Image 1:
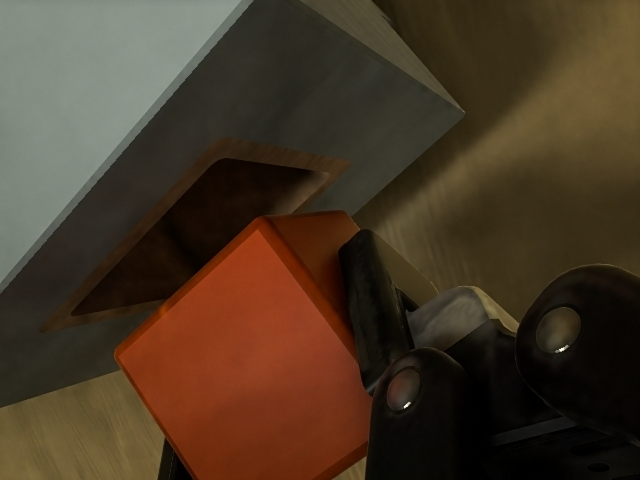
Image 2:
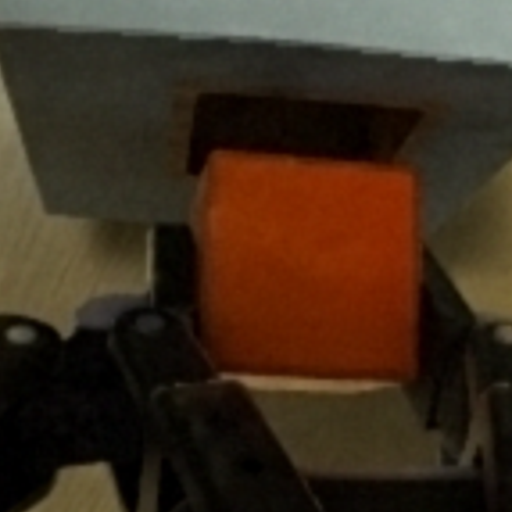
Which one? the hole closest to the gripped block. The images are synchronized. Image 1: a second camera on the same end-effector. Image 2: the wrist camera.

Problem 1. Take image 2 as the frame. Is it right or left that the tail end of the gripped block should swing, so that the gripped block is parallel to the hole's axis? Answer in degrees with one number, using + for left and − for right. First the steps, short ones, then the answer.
Leading end at (296, 184)
30 mm back along its center line: (289, 335)
If it were straight, that would be at (293, 334)
The difference has a component of 3.4 px left
At about 5.24 px/mm, that's 3.4 / 5.24 = 0.6 mm
Its tail end leans asin(0.6 / 30) = 1° that way, so its leading end points right
So: -1
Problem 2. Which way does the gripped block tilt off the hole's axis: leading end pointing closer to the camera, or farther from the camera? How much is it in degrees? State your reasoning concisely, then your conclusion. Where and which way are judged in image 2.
If it were straight, the gripped block would be seen about 70° from end-on
It's seen about 74° from end-on
Its tail end leans 74 - 70 = 4° farther from the camera, so its leading end points closer to the camera
So: closer, 4 degrees
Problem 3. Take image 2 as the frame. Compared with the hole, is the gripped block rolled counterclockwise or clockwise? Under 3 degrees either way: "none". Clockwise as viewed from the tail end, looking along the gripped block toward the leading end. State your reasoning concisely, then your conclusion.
Across its leading end, its midline runs from (198, 176) to (389, 192)
Matched to the hole, that would run from (198, 177) to (390, 191)
So it's rolled about 2° clockwise
So: none
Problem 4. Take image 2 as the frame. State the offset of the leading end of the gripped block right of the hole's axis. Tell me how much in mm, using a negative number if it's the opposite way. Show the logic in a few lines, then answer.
Leading end at (296, 184), hole at (295, 145)
Gap along the axis ≈ 8.3 mm
Pushed straight in, it lands at (296, 145)
Its miss has a component of 1.1 px right
Scale that way ≈ 4.93 px/mm
Offset = 1.1 / 4.93 = 0.2 mm
So: 0.2
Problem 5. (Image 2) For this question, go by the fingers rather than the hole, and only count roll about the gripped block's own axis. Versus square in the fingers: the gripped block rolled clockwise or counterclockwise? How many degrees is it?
0 degrees
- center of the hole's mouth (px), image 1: (213, 238)
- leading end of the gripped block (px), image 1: (236, 271)
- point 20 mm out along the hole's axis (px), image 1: (269, 321)
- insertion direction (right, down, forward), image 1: [-0.58, -0.78, 0.24]
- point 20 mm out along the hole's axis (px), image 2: (294, 241)
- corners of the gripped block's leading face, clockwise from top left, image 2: (210, 144), (422, 164), (362, 215), (189, 201)
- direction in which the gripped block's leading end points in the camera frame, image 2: [0.09, -0.96, 0.28]
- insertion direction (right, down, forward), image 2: [0.08, -0.94, 0.34]
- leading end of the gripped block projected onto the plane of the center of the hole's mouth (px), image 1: (213, 237)
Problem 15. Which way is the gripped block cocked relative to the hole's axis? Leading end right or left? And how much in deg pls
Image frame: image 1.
left, 1 degree
